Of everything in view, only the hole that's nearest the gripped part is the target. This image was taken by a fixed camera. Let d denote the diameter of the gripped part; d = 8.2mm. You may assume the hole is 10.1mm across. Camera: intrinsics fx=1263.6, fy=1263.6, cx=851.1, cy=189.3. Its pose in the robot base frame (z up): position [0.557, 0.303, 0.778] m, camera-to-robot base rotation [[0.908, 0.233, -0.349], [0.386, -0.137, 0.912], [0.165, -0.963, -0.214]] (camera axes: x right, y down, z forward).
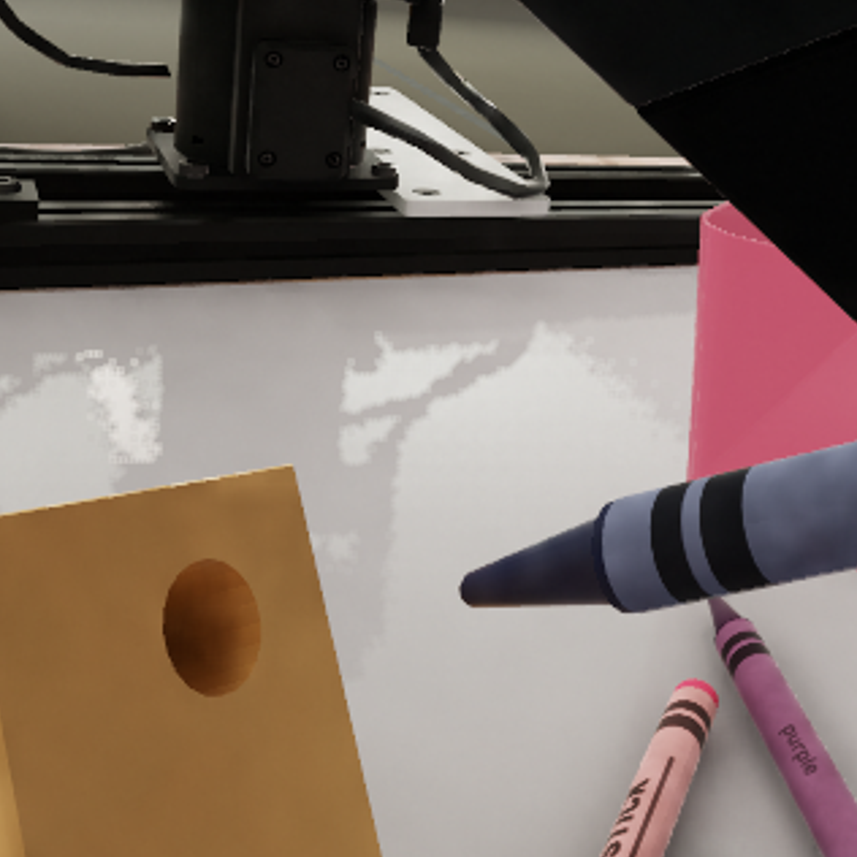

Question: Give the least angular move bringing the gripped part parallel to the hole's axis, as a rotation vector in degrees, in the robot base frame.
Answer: [-3, -2, 6]

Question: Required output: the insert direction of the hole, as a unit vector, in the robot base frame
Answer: [-0.83, -0.25, -0.49]

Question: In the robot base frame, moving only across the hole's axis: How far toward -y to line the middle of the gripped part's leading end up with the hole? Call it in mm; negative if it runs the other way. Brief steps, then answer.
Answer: Move toward the bottom of the picture ≈ -2.9 mm, along [0.55, -0.20, -0.81]
Move away from the viewer ≈ -3.3 mm, along [-0.11, 0.95, -0.30]
y: -2.9 × -0.2 + -3.3 × 0.95 = -2.6 mm
So: 2.6

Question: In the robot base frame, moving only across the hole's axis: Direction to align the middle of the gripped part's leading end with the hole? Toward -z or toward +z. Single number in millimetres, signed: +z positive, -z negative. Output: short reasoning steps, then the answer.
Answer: Move toward the bottom of the picture ≈ -2.9 mm, along [0.55, -0.20, -0.81]
Move away from the viewer ≈ -3.3 mm, along [-0.11, 0.95, -0.30]
z: -2.9 × -0.81 + -3.3 × -0.3 = 3.3 mm
So: 3.3

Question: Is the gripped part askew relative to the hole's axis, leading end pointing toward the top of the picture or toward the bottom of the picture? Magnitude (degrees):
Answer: 3° up

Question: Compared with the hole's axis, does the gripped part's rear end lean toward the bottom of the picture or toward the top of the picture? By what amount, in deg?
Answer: 3° down

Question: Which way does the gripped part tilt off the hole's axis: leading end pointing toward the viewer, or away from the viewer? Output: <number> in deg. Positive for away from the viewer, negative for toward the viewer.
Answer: 7

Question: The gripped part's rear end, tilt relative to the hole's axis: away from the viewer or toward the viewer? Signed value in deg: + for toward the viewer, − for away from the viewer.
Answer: 7

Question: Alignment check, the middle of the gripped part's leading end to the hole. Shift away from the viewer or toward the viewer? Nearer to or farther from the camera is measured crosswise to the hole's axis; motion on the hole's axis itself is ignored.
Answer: Toward

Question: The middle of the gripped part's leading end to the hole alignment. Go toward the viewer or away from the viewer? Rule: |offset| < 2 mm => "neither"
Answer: Toward
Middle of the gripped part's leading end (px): (466, 591)
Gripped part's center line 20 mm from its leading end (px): (700, 539)
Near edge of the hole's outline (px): (163, 640)
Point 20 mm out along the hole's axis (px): (446, 555)
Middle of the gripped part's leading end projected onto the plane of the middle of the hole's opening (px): (251, 655)
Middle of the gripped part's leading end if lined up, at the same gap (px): (434, 559)
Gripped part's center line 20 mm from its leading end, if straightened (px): (709, 518)
